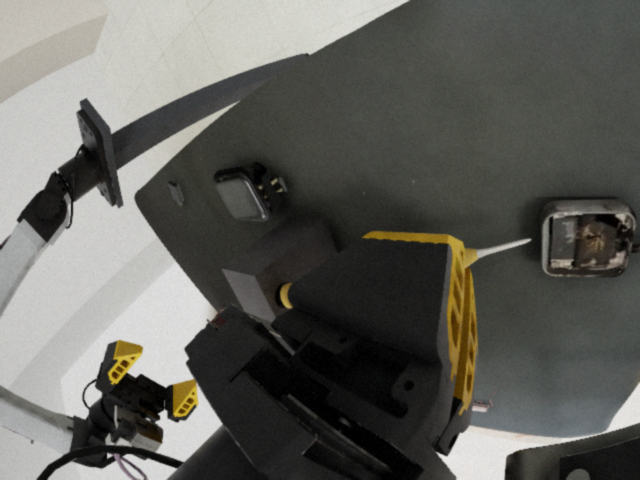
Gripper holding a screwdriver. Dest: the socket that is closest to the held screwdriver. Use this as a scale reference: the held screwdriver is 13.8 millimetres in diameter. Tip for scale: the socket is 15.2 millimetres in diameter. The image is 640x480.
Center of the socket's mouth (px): [284, 294]
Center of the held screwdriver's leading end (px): [286, 296]
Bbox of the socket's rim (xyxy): [274, 282, 294, 307]
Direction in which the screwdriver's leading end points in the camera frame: [-0.83, 0.25, 0.49]
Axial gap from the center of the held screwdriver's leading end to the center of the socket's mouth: 4.7 mm
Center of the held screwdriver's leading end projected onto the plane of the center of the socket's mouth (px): [281, 294]

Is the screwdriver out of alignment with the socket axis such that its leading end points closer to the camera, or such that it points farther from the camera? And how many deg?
Closer, 4°

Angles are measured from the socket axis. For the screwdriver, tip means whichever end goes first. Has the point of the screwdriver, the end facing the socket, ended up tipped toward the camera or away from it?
Toward the camera

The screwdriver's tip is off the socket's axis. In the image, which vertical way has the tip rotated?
Down

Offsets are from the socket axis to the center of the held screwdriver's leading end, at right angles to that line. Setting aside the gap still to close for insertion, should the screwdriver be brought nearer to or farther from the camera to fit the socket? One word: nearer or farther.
farther

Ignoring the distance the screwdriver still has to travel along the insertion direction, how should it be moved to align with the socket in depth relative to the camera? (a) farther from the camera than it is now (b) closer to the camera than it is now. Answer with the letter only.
a
